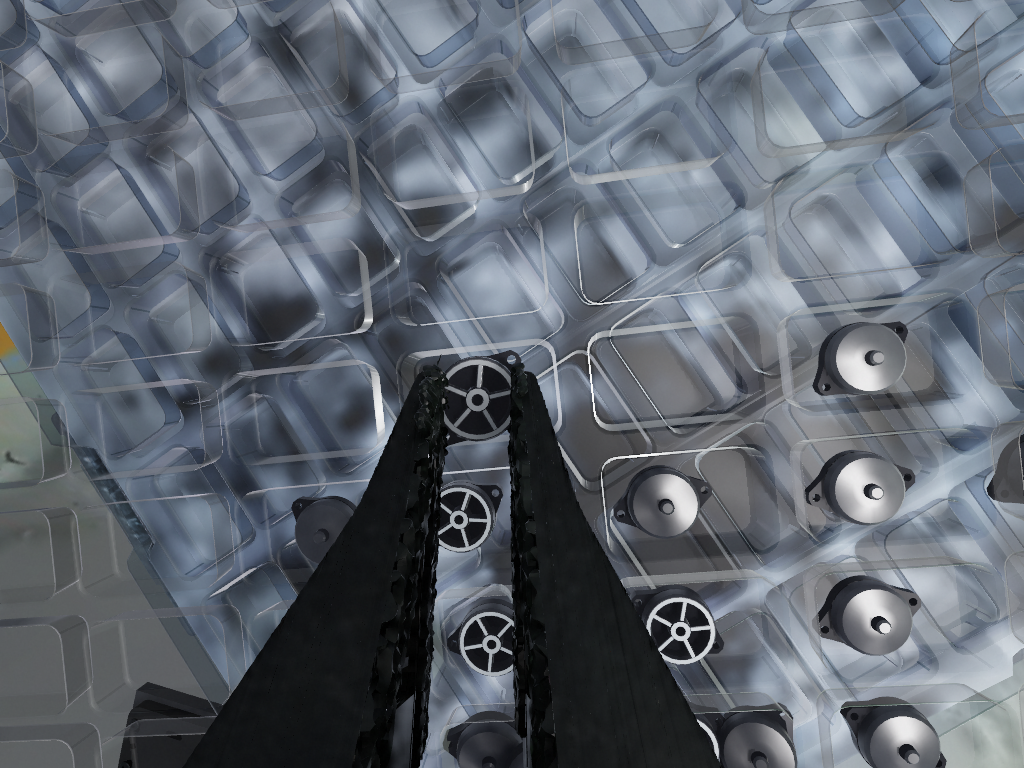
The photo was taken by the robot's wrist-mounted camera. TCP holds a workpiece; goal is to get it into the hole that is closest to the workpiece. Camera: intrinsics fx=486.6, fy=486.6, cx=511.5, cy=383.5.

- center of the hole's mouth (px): (479, 394)
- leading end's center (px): (478, 397)
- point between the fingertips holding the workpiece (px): (478, 379)
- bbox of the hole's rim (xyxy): [396, 334, 565, 452]
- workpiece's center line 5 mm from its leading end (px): (477, 399)
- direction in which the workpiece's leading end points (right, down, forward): [-0.03, -0.06, 1.00]
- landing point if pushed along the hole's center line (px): (487, 395)
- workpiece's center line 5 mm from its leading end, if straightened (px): (475, 398)
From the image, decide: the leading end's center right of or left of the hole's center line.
right
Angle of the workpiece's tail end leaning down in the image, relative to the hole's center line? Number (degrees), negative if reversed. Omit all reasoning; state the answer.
+3
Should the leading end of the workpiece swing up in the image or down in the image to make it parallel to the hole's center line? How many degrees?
down, 3°
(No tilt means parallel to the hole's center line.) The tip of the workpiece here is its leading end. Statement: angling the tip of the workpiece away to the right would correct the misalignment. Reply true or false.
true
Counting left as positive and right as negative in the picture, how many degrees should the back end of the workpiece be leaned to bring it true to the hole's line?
7°
